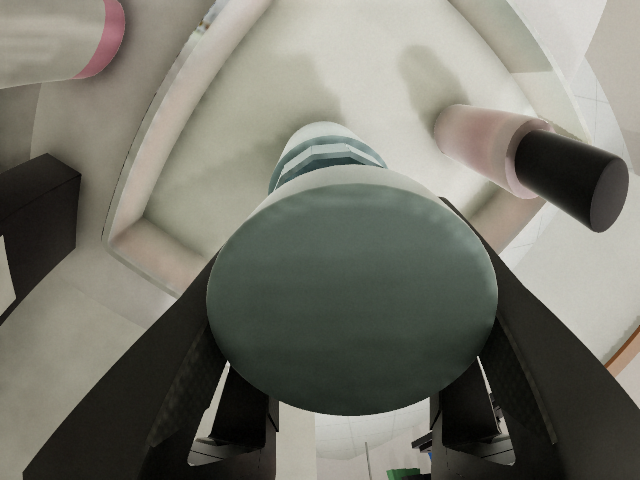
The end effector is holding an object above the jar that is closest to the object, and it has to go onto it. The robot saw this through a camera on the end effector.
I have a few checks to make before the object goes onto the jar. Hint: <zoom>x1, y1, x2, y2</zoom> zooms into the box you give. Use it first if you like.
<zoom>250, 130, 560, 440</zoom>
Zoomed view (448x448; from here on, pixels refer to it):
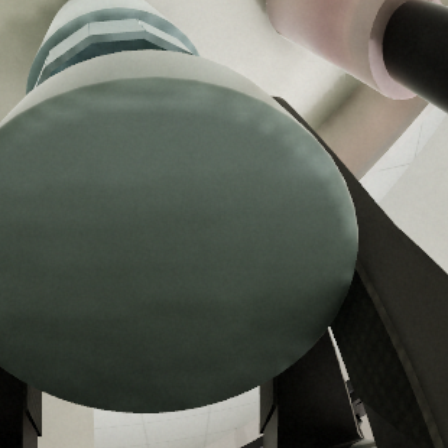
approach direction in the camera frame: [-0.04, -0.48, 0.88]
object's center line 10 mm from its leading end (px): (148, 268)
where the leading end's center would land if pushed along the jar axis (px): (127, 128)
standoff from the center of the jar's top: 27 mm
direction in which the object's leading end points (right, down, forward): [0.08, -0.41, 0.91]
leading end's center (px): (146, 217)
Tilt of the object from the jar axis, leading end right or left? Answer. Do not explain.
right
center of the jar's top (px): (124, 128)
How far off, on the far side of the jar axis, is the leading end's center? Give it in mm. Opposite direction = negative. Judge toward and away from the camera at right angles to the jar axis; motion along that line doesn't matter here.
0
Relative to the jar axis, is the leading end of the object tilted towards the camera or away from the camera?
away
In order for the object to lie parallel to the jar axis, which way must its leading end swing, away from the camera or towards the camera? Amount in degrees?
6° towards
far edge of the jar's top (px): (141, 206)
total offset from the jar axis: 1 mm
